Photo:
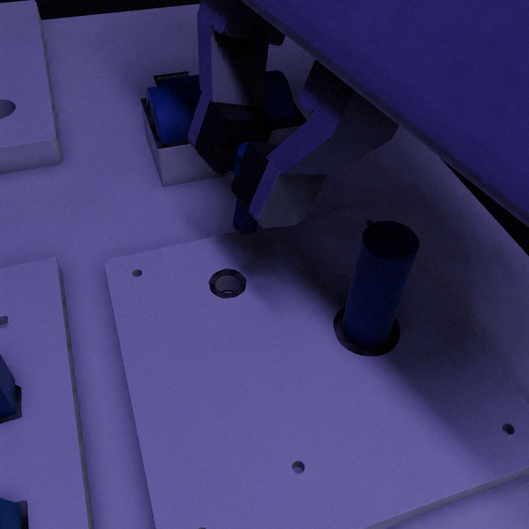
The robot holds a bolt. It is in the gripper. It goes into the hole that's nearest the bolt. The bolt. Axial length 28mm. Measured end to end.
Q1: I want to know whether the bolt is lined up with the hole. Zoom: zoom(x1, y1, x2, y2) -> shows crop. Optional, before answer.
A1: zoom(190, 180, 310, 300)
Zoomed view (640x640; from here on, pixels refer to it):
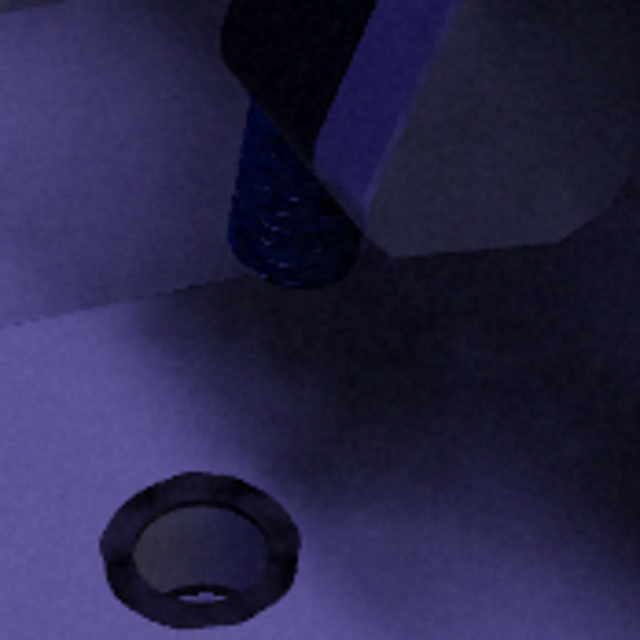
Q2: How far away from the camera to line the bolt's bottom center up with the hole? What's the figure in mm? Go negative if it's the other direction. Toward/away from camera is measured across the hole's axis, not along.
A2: -3.5
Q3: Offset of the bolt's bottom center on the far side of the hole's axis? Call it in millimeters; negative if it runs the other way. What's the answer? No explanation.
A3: 3.5
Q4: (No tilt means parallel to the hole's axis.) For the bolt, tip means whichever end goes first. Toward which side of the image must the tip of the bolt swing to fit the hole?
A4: Right
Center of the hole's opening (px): (201, 549)
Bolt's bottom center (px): (292, 248)
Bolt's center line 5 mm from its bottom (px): (304, 185)
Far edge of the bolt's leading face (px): (290, 204)
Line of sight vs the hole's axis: 41 deg
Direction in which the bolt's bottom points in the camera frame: [-0.17, 0.69, 0.70]
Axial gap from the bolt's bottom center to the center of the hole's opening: 23.7 mm
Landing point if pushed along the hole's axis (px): (289, 509)
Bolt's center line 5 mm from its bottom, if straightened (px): (292, 186)
